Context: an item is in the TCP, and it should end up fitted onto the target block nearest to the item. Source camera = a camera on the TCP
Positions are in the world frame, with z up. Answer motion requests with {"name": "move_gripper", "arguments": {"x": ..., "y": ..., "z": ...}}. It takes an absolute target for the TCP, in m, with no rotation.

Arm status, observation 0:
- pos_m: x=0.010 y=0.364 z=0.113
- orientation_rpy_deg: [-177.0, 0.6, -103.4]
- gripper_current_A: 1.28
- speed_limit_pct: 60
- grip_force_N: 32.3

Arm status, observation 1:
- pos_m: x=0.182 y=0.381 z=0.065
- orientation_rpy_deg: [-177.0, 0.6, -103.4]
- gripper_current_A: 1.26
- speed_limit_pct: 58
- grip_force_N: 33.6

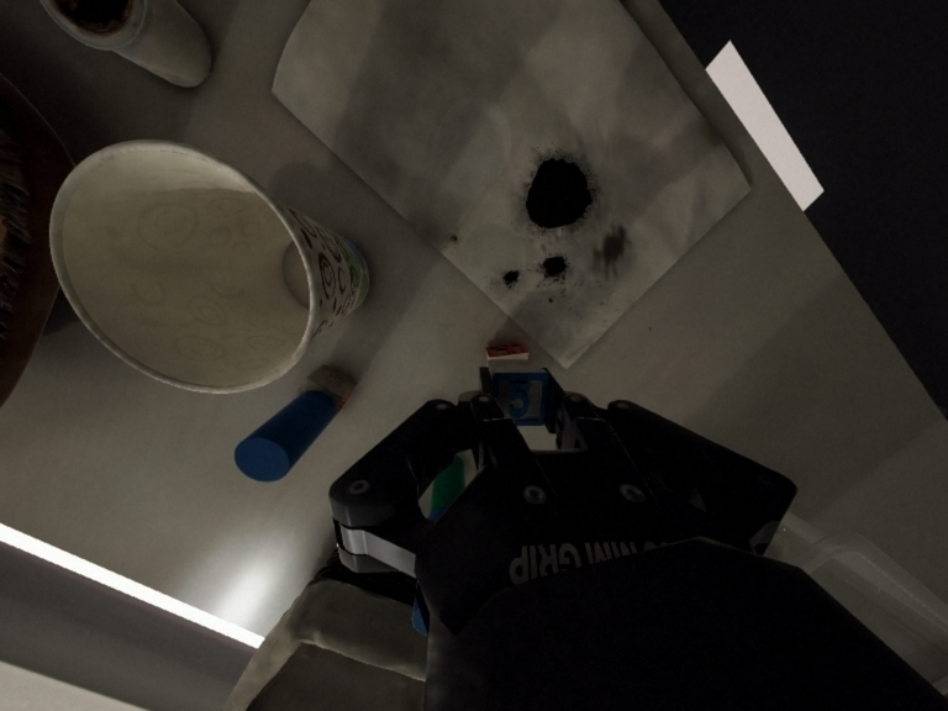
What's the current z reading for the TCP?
0.065
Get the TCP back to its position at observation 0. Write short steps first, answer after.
Now at x=0.182 y=0.381 z=0.065
Move by x=-0.172 y=-0.017 z=0.048
x: 0.182 - 0.172 = 0.010
y: 0.381 - 0.017 = 0.364
z: 0.065 + 0.048 = 0.113
Final answer: {"name": "move_gripper", "arguments": {"x": 0.010, "y": 0.364, "z": 0.113}}
